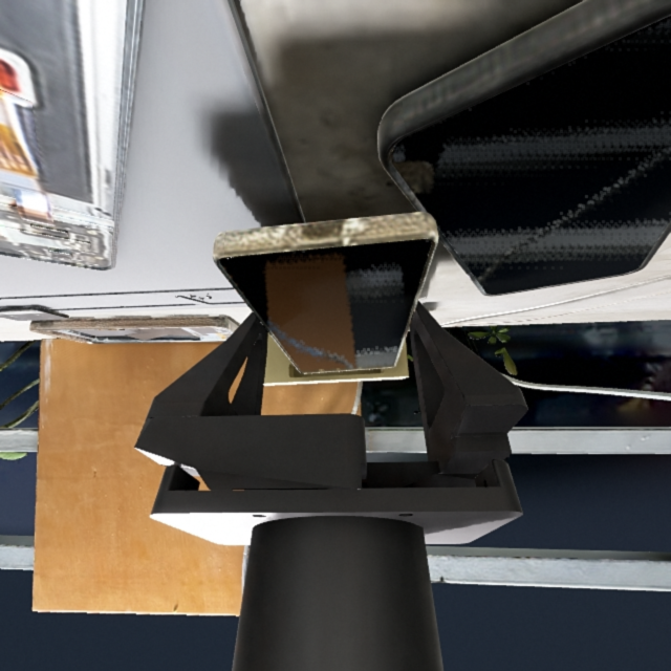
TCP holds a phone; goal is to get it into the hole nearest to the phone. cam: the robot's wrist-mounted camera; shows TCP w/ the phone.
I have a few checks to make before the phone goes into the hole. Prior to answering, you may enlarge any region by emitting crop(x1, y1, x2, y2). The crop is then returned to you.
crop(170, 170, 480, 480)
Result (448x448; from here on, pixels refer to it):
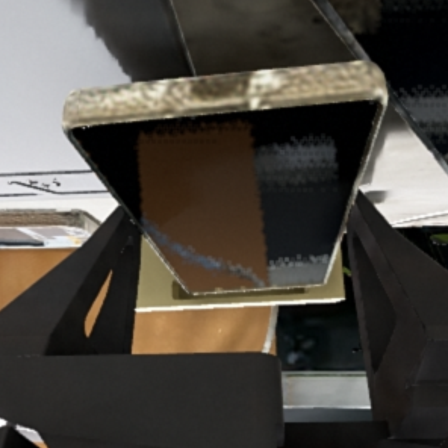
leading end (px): [256, 281]
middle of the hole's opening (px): [240, 286]
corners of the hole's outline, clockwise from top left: [171, 278], [308, 271], [309, 293], [172, 300]
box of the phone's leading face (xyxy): [191, 268, 323, 295]
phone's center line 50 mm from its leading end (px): [250, 253]
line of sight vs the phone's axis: 15°
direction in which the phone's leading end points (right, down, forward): [0.08, 0.34, 0.94]
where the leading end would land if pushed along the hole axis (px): [256, 282]
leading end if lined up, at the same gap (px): [239, 284]
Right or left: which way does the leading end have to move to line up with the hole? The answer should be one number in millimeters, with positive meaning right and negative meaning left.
-9.2
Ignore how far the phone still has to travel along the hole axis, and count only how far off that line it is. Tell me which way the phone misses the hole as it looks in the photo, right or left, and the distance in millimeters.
Right, 9.2 millimeters
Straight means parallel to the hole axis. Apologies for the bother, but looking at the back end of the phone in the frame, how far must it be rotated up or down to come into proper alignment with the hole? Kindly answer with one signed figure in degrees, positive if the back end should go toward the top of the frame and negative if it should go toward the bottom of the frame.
-10°
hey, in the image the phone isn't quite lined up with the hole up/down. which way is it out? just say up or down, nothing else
up
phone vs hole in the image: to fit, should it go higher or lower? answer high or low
low
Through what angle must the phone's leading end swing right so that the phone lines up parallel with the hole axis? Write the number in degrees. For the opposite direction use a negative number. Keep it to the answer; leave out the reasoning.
-3
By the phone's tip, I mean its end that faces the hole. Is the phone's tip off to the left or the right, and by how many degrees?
The right, 3°
